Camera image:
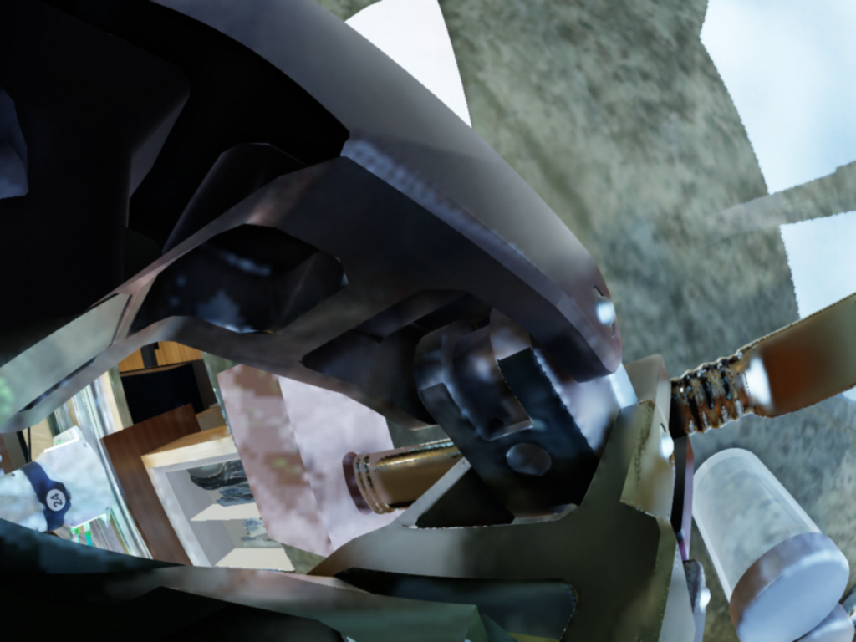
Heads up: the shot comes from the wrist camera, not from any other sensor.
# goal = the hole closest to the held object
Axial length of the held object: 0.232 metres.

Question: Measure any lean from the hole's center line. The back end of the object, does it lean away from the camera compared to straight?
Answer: Yes

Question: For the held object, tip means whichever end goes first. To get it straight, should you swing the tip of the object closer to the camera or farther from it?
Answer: farther

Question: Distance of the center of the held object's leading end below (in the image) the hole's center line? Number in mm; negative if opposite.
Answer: 0.4

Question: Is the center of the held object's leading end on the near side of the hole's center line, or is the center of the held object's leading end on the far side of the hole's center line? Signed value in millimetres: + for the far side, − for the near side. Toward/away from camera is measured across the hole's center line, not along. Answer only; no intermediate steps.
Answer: -0.3

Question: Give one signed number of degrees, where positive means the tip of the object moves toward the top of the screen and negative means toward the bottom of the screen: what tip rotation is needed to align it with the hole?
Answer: 8

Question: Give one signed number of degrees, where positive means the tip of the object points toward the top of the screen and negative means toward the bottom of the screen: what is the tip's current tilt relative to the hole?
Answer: -8
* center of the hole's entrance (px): (359,483)
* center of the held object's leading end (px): (365,485)
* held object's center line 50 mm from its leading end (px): (500,459)
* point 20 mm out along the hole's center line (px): (401,485)
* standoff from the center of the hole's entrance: 3.4 mm
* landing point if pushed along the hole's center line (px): (358,485)
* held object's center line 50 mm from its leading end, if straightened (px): (497,486)
